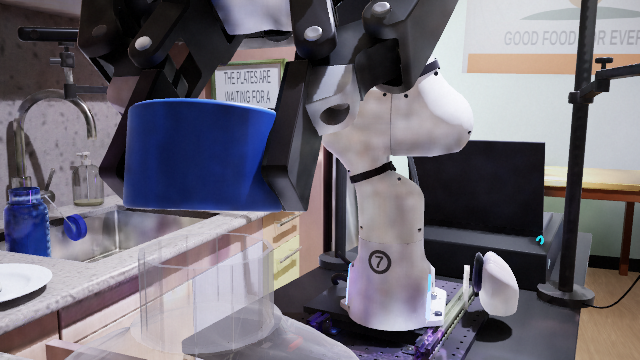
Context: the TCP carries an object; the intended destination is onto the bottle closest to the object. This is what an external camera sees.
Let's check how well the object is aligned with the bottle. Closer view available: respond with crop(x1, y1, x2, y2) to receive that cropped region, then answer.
crop(130, 90, 350, 310)
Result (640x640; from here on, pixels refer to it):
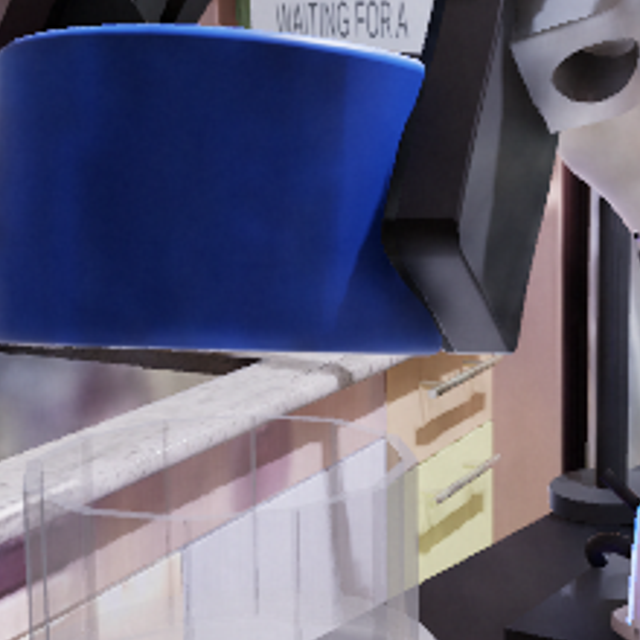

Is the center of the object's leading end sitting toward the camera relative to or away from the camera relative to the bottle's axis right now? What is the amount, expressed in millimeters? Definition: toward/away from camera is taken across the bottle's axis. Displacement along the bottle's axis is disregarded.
0 mm

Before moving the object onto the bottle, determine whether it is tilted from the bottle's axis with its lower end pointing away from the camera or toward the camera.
toward

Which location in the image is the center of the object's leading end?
[218, 349]

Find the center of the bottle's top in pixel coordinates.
[223, 460]

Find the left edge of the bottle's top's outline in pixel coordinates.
[18, 471]

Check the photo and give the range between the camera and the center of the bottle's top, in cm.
14.3 cm

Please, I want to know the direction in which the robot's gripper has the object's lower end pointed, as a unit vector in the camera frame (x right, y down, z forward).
[-0.03, 1.00, -0.06]

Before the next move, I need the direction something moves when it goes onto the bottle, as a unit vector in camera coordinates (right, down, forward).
[-0.01, 0.99, 0.14]

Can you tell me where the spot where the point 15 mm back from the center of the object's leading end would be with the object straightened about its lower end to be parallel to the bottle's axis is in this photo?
[214, 189]

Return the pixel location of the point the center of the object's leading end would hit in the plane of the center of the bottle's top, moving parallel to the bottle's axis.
[221, 461]
